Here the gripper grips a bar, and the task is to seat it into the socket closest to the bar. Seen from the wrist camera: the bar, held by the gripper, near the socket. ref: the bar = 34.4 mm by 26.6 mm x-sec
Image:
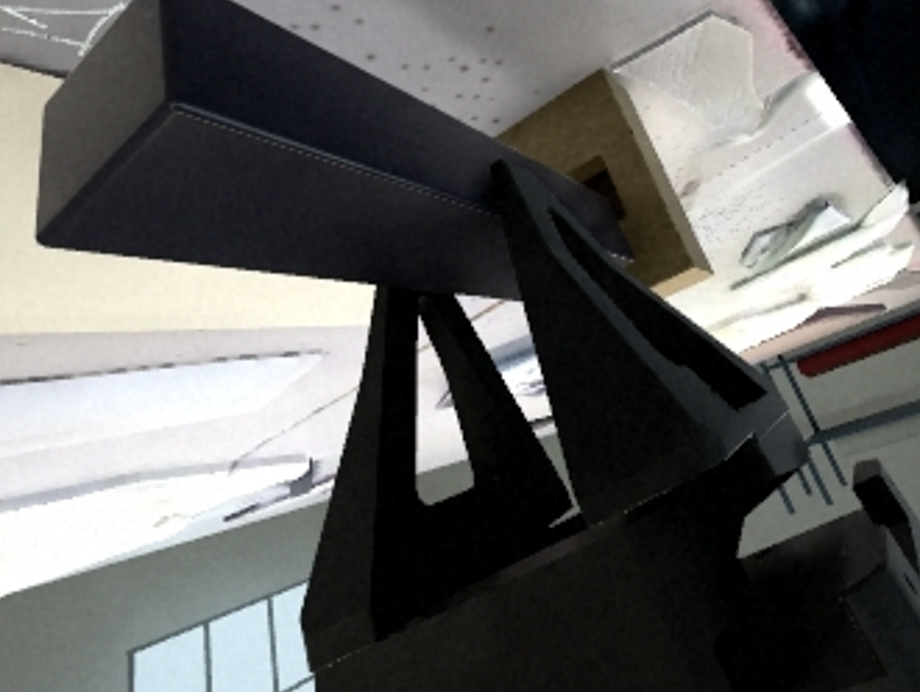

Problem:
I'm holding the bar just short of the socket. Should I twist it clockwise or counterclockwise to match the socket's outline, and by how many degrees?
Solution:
Clockwise, 4 degrees.
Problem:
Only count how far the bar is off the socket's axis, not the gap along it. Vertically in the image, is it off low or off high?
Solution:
Low
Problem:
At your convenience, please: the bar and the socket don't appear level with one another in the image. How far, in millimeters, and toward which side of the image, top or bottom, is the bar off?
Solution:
Toward the bottom, 14.6 mm
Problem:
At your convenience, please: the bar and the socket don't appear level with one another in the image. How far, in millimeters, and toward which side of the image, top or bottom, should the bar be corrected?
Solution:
Toward the top, 14.6 mm
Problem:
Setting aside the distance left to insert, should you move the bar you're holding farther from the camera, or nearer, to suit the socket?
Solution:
Farther
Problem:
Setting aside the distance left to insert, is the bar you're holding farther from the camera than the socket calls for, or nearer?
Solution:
Nearer
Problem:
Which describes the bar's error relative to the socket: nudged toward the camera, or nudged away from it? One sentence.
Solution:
It's nudged toward the camera.
